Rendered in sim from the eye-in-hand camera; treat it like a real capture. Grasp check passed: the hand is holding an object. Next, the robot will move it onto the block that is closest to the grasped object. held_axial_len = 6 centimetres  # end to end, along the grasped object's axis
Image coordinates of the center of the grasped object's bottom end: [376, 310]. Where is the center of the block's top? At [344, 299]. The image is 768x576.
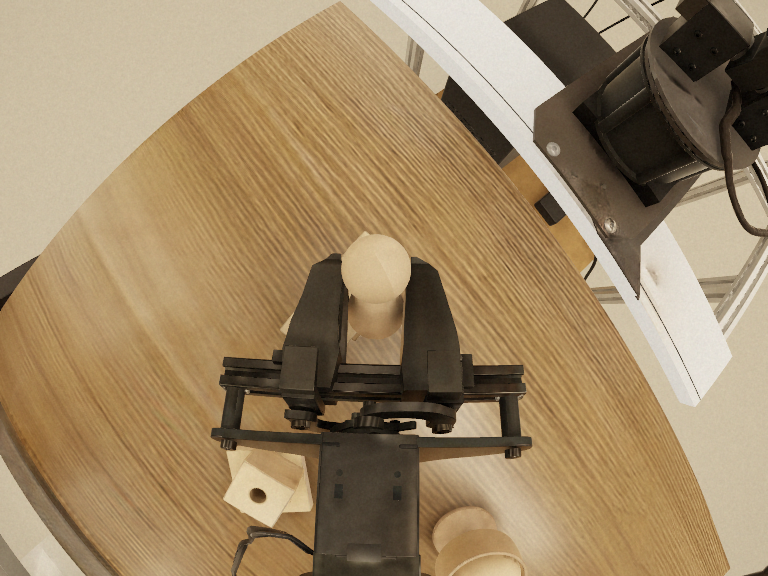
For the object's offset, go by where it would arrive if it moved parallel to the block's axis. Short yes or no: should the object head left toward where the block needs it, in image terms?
Yes
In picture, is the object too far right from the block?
Yes
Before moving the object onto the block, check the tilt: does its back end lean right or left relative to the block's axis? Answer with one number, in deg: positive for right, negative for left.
0
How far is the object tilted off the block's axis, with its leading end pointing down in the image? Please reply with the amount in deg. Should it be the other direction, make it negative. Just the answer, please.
15
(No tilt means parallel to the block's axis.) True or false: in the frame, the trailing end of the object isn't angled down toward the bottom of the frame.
True
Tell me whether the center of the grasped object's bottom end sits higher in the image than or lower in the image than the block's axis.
Lower
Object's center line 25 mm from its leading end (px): [376, 293]
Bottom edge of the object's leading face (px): [376, 339]
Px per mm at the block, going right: 2.2
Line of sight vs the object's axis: 14 degrees
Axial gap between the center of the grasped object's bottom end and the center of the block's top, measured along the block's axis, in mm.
Unclear when looking along the axis: probably 10 to 29 mm. A side view would settle it.
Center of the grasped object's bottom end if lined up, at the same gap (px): [341, 299]
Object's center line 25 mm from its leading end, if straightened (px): [376, 312]
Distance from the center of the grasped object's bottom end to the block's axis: 15.0 mm
